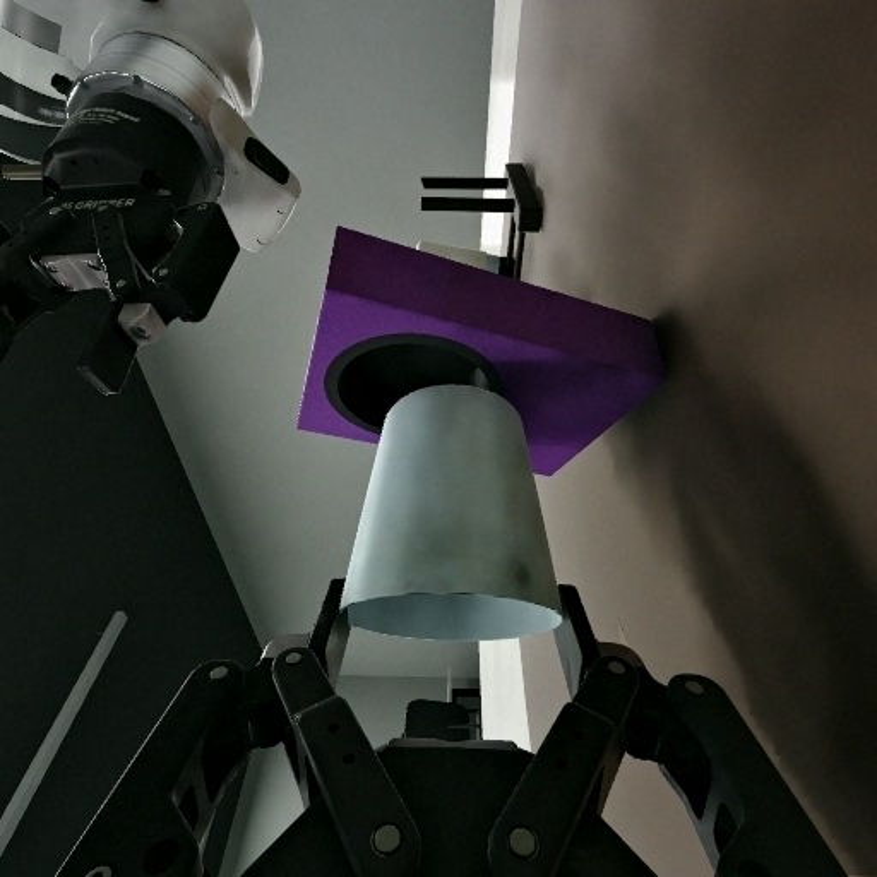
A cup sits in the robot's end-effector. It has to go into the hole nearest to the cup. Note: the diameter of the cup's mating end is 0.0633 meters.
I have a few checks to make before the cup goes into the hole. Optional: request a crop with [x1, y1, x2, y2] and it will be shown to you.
[200, 220, 680, 700]
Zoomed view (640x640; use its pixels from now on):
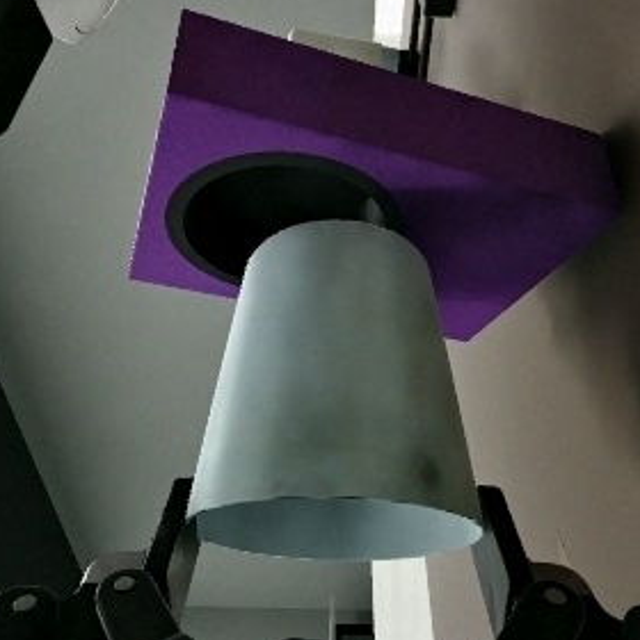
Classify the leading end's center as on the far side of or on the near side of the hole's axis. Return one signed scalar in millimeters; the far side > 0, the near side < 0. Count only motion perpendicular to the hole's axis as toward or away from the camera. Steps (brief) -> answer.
Leading end at [337, 266], hole at [284, 233]
Gap along the axis ≈ 8.1 mm
Pushed straight in, it lands at [338, 246]
Its miss has a component of 11.3 px to the far side
Scale that way ≈ 1.81 px/mm
Offset = 11.3 / 1.81 = 6.2 mm
So: 6.2
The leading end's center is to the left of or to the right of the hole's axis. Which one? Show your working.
Leading end at [337, 266], hole at [284, 233]
Gap along the axis ≈ 8.1 mm
Pushed straight in, it lands at [338, 246]
Its miss has a component of 53.5 px right
Scale that way ≈ 3.1 px/mm
Offset = 53.5 / 3.1 = 17.3 mm
So: Right
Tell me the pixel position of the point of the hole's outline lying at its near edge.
[282, 165]
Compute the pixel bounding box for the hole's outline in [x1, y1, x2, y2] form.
[183, 165, 385, 286]
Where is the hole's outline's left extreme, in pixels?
[183, 230]
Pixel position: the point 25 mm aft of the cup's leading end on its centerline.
[336, 335]
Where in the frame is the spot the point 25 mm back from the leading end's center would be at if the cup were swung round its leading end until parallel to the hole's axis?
[337, 335]
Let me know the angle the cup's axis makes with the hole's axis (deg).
1
